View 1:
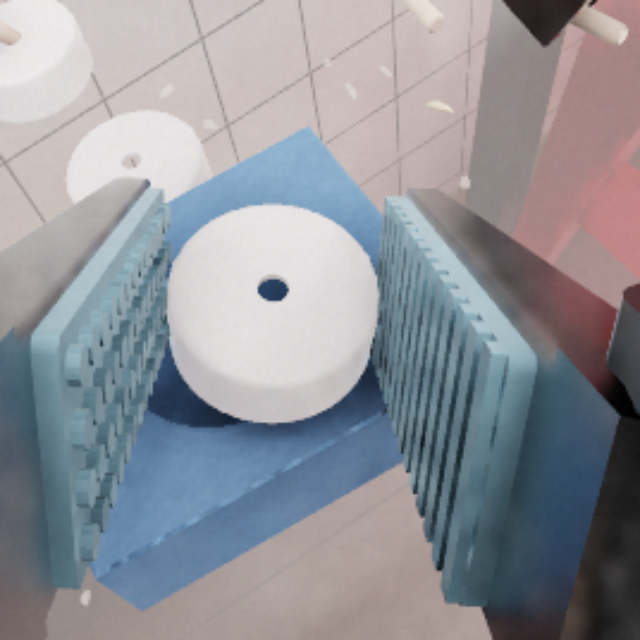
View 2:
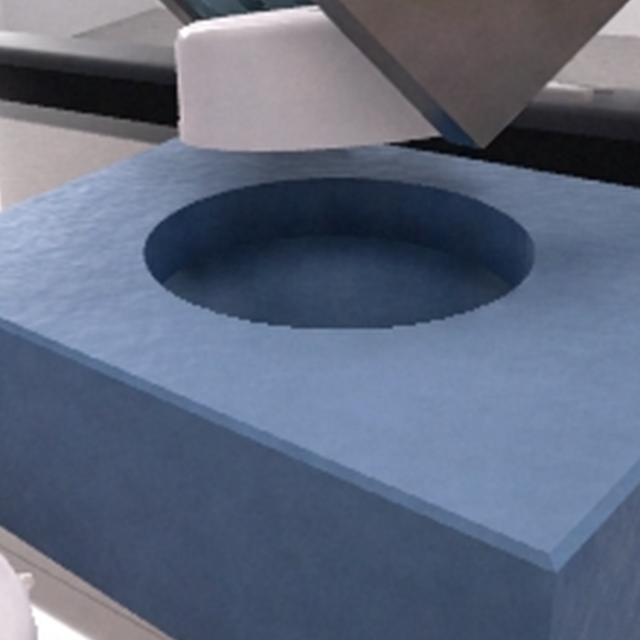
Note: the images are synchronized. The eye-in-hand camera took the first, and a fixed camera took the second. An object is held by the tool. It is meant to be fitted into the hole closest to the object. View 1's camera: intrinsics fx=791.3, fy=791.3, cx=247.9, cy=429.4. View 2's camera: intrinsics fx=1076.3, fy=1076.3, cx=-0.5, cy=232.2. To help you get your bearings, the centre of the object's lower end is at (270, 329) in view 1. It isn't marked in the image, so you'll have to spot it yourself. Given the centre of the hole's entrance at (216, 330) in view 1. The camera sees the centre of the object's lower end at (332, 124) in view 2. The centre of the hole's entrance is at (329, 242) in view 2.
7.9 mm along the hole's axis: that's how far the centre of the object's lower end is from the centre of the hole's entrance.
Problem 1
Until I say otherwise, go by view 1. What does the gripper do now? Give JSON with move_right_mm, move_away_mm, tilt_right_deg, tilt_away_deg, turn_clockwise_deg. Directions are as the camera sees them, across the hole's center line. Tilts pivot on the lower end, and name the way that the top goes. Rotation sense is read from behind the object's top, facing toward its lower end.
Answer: {"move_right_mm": -8.0, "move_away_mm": 8.3, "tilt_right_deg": -9, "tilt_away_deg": 5, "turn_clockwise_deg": 0}
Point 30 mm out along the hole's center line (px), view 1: (168, 210)
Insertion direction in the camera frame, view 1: [0.17, 0.41, 0.90]
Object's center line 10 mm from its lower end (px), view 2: (327, 24)
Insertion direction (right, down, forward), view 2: [0.12, 0.92, 0.38]
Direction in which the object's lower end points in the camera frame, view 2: [0.12, 0.97, 0.20]
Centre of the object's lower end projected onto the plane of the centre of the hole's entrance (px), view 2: (332, 197)
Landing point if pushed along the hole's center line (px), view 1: (278, 355)
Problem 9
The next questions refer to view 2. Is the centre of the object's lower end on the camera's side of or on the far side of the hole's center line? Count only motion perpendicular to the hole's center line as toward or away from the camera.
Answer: Far side
